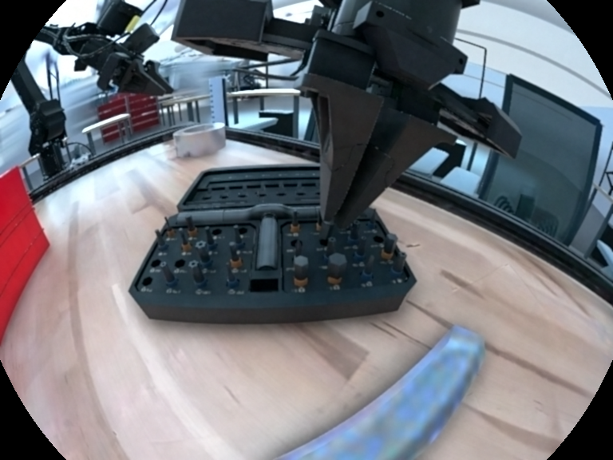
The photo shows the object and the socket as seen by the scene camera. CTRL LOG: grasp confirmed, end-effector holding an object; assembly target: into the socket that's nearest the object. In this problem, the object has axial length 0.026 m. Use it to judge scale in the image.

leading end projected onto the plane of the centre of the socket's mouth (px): [323, 244]
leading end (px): [323, 237]
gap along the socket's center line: 5.4 mm
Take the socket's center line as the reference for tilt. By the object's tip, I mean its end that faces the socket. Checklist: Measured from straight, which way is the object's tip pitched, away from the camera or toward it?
The tip is pitched 16° toward the camera.
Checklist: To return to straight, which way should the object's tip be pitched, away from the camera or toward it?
The tip should be pitched 16° away from the camera.
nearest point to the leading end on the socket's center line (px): [326, 235]
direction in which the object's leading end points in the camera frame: [-0.25, 0.90, 0.36]
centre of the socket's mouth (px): [325, 242]
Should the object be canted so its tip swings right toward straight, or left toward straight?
Right
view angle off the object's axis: 68°
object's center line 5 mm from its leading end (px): [326, 230]
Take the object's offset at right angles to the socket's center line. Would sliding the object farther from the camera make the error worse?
No
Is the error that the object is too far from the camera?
No
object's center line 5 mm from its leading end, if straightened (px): [324, 231]
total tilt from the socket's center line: 20°
